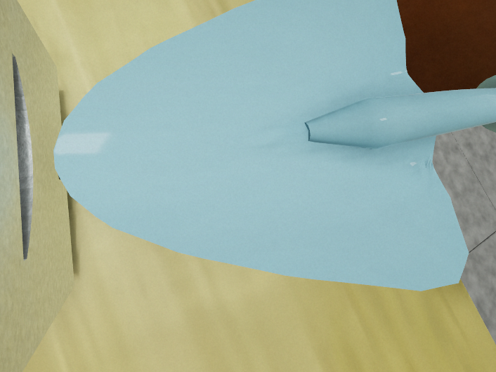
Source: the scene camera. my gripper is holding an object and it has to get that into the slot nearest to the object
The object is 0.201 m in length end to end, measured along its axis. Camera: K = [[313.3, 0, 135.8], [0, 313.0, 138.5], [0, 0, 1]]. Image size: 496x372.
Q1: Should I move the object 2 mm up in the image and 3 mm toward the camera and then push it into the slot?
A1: No. That move goes the wrong way. Move the object 2 mm up in the image and 3 mm away from the camera. Then slide it straight in.

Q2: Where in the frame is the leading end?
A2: [54, 159]

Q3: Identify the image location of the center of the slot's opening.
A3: [25, 154]

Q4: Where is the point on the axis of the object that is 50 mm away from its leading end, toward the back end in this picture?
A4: [260, 135]

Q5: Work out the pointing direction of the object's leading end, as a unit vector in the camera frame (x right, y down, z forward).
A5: [-0.99, 0.12, -0.04]

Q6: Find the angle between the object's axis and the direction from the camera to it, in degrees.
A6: 77°

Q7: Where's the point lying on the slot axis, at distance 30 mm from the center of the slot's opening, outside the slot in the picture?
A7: [147, 140]

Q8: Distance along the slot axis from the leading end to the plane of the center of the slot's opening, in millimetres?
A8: 8 mm

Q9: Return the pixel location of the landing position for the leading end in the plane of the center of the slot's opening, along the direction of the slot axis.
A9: [22, 163]

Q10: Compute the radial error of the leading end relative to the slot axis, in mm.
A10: 3 mm
